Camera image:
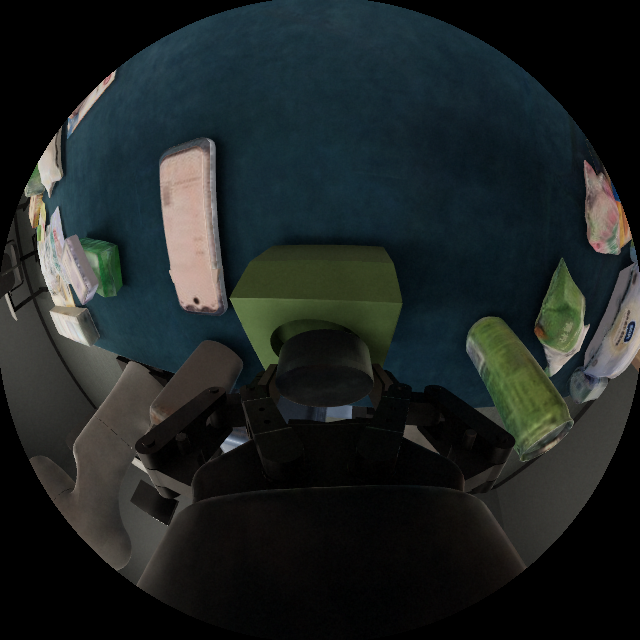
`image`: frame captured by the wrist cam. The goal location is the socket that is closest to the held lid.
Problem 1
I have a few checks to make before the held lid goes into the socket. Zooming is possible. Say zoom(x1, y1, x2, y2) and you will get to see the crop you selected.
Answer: zoom(200, 250, 410, 460)
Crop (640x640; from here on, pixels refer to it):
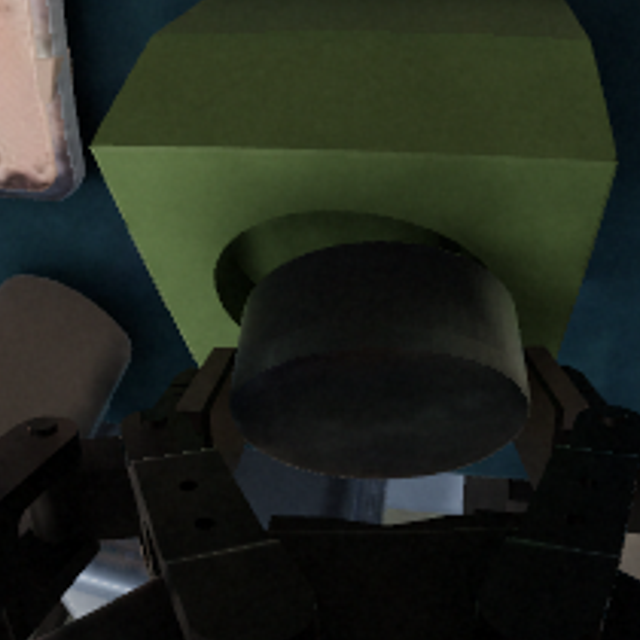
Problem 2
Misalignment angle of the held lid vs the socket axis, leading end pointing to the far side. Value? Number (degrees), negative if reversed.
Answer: 3
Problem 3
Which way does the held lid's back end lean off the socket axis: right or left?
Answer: right
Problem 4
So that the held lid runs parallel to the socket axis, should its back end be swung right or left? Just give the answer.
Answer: left
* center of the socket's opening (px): (357, 307)
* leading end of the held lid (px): (379, 329)
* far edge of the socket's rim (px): (350, 373)
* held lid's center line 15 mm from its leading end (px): (380, 388)
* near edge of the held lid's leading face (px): (392, 239)
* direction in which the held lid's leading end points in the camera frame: [0.00, -0.72, 0.69]
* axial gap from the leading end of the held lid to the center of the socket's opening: 6.0 mm
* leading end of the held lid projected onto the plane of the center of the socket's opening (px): (382, 307)
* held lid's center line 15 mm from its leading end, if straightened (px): (372, 389)
